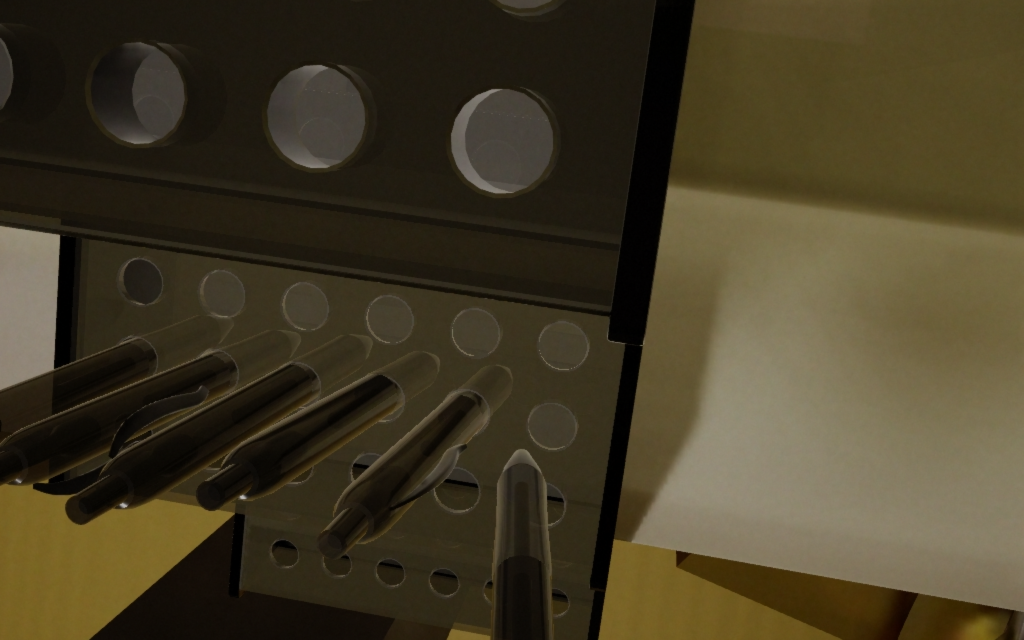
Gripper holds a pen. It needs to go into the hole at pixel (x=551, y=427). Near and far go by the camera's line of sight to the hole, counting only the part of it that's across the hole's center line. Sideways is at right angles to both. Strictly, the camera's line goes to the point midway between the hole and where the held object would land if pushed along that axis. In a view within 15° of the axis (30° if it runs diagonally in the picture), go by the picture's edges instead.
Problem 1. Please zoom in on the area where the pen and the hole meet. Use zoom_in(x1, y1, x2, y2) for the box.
zoom_in(460, 370, 640, 550)
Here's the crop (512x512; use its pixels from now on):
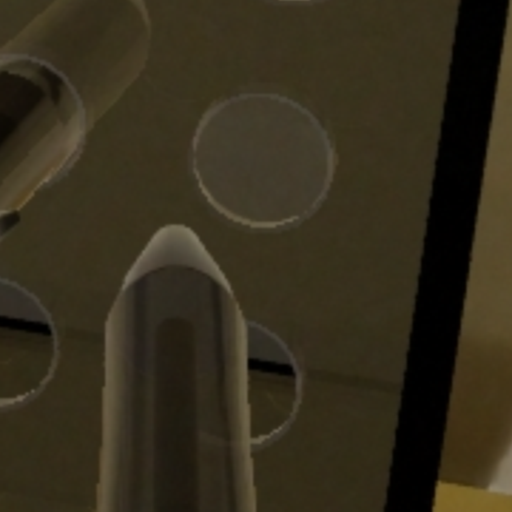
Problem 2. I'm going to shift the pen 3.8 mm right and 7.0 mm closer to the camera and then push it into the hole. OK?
Not yet. Tilt the pen's rear end 10.0° left and 4.8° closer to the camera, pivoting on its leading end. Then make that move, and slide it straight in.
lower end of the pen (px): (175, 241)
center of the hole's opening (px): (260, 163)
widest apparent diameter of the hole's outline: 135 px
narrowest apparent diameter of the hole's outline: 128 px
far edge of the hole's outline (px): (234, 222)
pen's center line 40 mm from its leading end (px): (176, 485)
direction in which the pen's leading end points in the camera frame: [0.01, -0.30, 0.95]
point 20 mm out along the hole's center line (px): (233, 230)
